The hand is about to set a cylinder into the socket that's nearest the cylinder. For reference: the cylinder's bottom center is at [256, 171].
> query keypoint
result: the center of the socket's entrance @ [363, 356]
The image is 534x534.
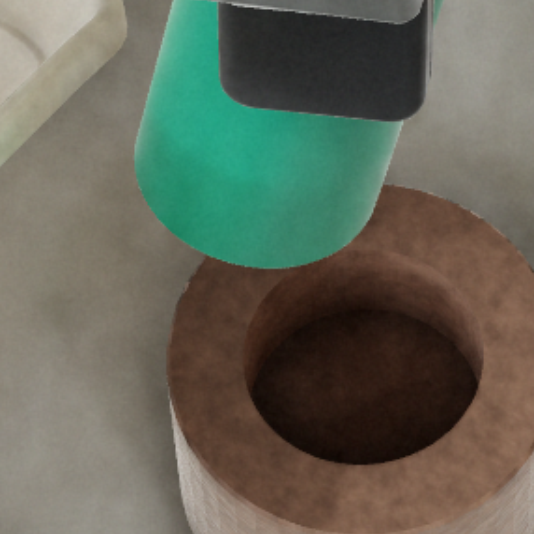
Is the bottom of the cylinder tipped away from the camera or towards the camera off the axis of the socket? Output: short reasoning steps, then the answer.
Bottom at [256, 171]
10 mm back along its center line: [271, 118]
If it were straight, that would be at [253, 131]
The difference has a component of 13.9 px away from the camera
At about 7.83 px/mm, that's 13.9 / 7.83 = 1.8 mm
Its rear end leans asin(1.8 / 10) = 10° that way, so its bottom points towards the camera
Answer: Towards

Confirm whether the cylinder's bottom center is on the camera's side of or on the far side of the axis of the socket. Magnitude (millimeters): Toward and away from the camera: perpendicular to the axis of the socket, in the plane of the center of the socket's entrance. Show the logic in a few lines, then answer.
Bottom at [256, 171], socket at [363, 356]
Gap along the axis ≈ 48.8 mm
Pushed straight in, it lands at [269, 350]
Its miss has a component of 10.7 px away from the camera
Scale that way ≈ 7.28 px/mm
Offset = 10.7 / 7.28 = 1.5 mm
Answer: 1.5 mm to the far side

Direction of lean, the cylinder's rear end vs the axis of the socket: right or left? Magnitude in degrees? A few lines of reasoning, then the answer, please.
Bottom at [256, 171]
10 mm back along its center line: [271, 118]
If it were straight, that would be at [253, 131]
The difference has a component of 18.7 px right
At about 8.83 px/mm, that's 18.7 / 8.83 = 2.1 mm
Its rear end leans asin(2.1 / 10) = 12° that way, so its bottom points left
Answer: 12 deg right
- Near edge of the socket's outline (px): [369, 466]
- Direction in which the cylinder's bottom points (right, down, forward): [-0.19, 0.56, 0.81]
